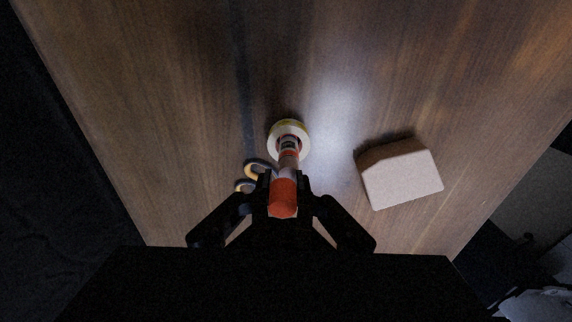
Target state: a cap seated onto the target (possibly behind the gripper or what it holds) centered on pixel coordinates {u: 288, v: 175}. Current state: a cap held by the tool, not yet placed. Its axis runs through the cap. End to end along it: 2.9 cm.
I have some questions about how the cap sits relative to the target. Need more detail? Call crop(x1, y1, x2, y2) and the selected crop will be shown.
crop(230, 130, 330, 230)
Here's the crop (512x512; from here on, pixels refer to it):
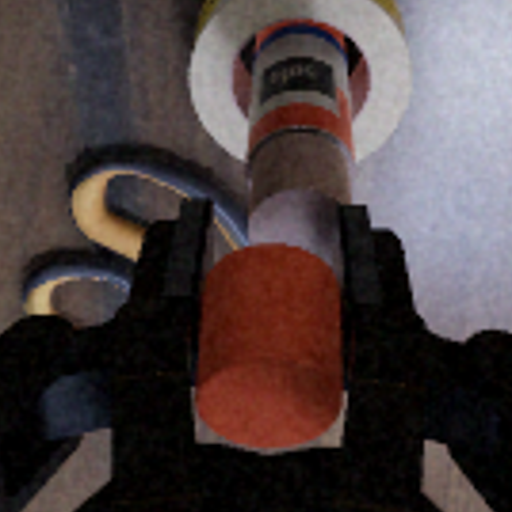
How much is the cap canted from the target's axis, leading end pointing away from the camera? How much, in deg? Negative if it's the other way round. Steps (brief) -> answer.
Leading end at (271, 291)
20 mm back along its center line: (269, 369)
If it were straight, that would be at (269, 360)
The difference has a component of 9.2 px farther from the camera
At about 3.95 px/mm, that's 9.2 / 3.95 = 2.3 mm
Its tail end leans asin(2.3 / 20) = 7° that way, so its leading end points closer to the camera
Answer: -7
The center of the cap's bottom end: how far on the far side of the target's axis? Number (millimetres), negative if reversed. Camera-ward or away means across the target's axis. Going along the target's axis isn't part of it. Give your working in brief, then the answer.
Leading end at (271, 291), target at (300, 232)
Gap along the axis ≈ 24.6 mm
Pushed straight on, it lands at (274, 220)
Its miss has a component of 11.8 px closer to the camera
Scale that way ≈ 3.61 px/mm
Offset = 11.8 / 3.61 = 3.3 mm
Answer: -3.3
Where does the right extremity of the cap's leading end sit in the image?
(338, 291)
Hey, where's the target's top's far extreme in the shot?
(299, 274)
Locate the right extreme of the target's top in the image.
(354, 233)
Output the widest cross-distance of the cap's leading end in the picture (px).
134 px
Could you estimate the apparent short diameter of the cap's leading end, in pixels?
92 px
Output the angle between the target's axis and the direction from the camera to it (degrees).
36°
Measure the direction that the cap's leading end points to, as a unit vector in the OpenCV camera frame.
[0.01, -0.63, 0.78]
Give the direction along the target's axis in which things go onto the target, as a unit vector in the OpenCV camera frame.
[0.01, -0.53, 0.85]
